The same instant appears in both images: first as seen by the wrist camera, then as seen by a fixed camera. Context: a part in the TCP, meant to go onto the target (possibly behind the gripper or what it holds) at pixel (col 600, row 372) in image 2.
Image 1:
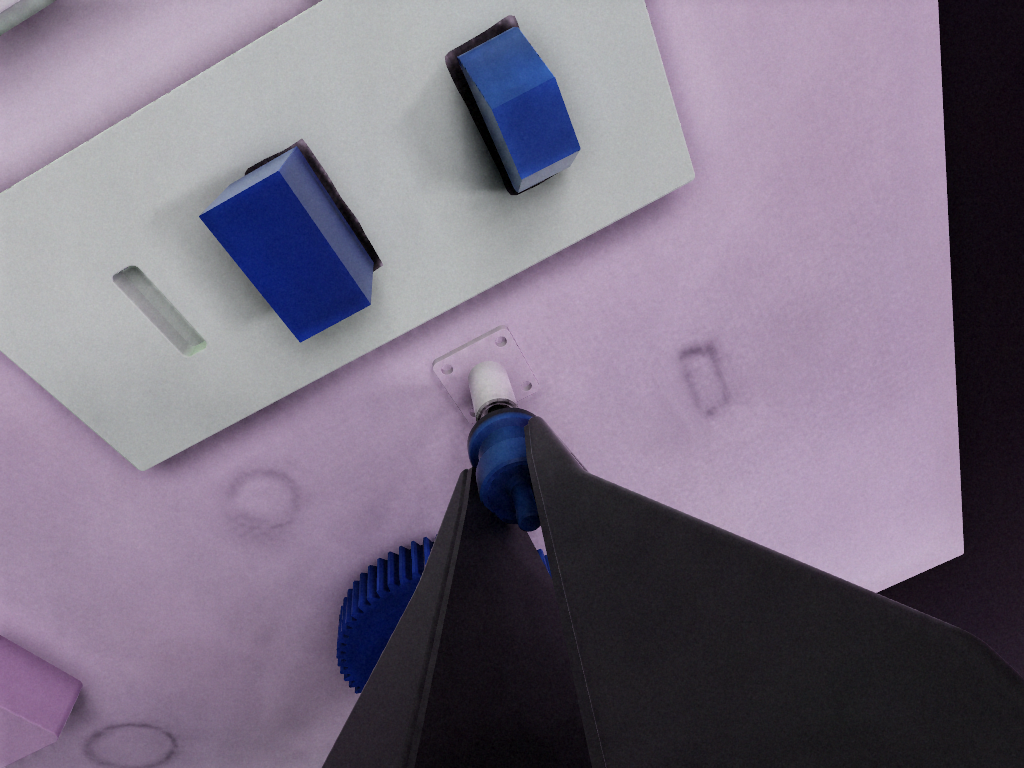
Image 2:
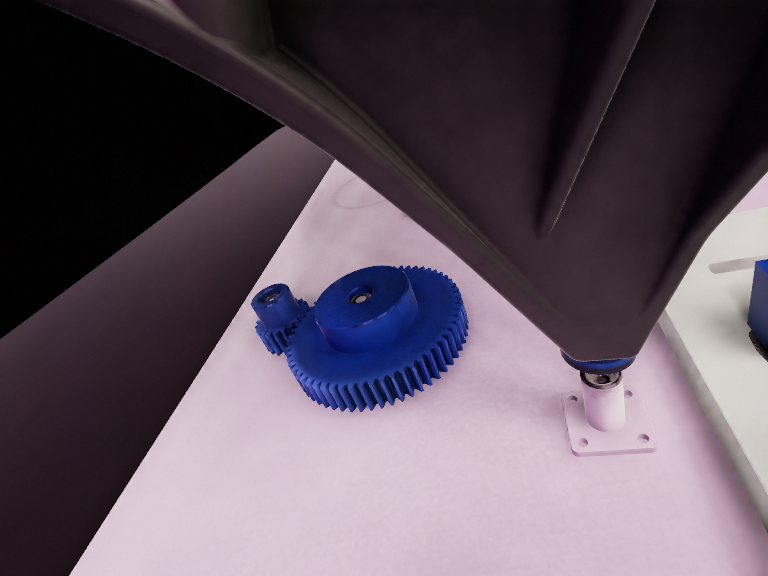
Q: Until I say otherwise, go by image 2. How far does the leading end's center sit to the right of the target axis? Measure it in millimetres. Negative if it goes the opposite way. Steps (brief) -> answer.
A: Leading end at (597, 350), target at (600, 372)
Gap along the axis ≈ 7.0 mm
Pushed straight on, it lands at (599, 373)
Its miss has a component of 1.3 px left
Scale that way ≈ 5.12 px/mm
Offset = 1.3 / 5.12 = 0.3 mm
Answer: -0.3
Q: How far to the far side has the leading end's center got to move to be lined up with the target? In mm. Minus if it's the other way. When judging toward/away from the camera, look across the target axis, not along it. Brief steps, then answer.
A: Image 2: leading end at (597, 350), target at (600, 372)
Image 1: leading end at (506, 440), target at (498, 418)
Let g be the gap along the axis, d the offset away from image 2's camera, and s the offset to the right in image 2
s ≈ -0.3 mm
In image 2 it looks 4.5 mm out along the axis: 0.68 g + 0.73 d = 4.5
In image 1 it looks 0.4 mm across the axis (right is positive): -1.0 d - 0.1 s = 0.4
Solving: g = 7.0 mm, d = -0.4 mm
Answer: 0.4
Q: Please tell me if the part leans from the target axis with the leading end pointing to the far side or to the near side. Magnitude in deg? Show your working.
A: If it were straight, the part would be seen about 45° from end-on
It's seen about 45° from end-on
Its back end leans 45 - 45 = 0°
Answer: 0°
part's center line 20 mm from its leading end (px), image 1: (528, 514)
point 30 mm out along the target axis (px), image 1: (530, 533)
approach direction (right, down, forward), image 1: [-0.17, -0.51, 0.84]
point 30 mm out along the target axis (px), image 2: (589, 257)
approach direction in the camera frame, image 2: [0.32, 0.79, 0.52]
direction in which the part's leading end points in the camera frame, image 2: [0.28, 0.79, 0.55]
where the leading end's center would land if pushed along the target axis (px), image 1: (500, 418)
